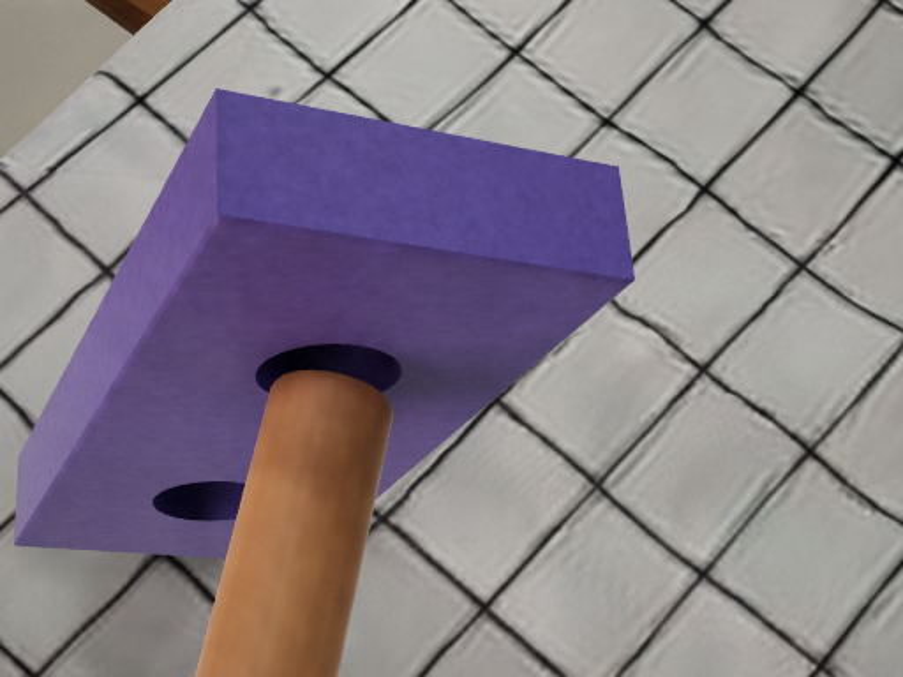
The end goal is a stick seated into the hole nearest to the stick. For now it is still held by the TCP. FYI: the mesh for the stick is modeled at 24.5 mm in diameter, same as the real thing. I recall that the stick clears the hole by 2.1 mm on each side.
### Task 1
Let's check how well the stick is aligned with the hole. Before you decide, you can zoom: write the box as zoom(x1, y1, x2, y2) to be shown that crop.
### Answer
zoom(170, 157, 690, 677)
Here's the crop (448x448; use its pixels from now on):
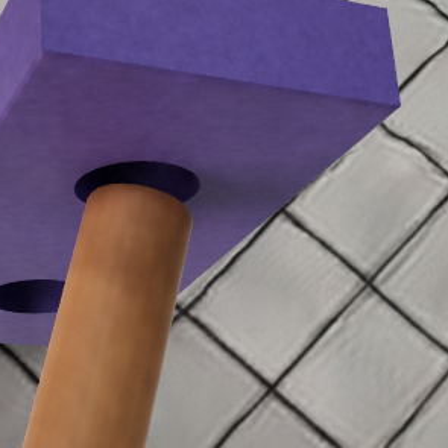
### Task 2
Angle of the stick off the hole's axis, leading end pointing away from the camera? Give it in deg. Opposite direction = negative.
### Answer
4
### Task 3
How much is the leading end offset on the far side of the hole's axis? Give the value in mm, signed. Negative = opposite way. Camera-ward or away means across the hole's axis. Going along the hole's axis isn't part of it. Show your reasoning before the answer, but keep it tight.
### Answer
Leading end at (141, 208), hole at (137, 187)
Gap along the axis ≈ 5.2 mm
Pushed straight in, it lands at (140, 187)
Its miss has a component of 0.3 px towards the camera
Scale that way ≈ 1.77 px/mm
Offset = 0.3 / 1.77 = 0.2 mm
=> -0.2
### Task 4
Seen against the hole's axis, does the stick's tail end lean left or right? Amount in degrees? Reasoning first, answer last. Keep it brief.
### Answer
Leading end at (141, 208)
30 mm back along its center line: (112, 330)
If it were straight, that would be at (146, 335)
The difference has a component of 34.2 px left
At about 4.65 px/mm, that's 34.2 / 4.65 = 7.4 mm
Its tail end leans asin(7.4 / 30) = 14° that way, so its leading end points right
=> left, 14°
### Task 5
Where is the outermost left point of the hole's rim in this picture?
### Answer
(74, 190)
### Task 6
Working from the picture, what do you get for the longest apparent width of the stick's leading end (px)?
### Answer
108 px
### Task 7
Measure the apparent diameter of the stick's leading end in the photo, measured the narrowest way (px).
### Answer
48 px
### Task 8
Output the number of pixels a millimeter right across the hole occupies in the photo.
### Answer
4.4
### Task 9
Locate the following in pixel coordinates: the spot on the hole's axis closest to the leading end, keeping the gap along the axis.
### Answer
(138, 208)
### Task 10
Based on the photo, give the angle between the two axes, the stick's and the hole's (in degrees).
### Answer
15°
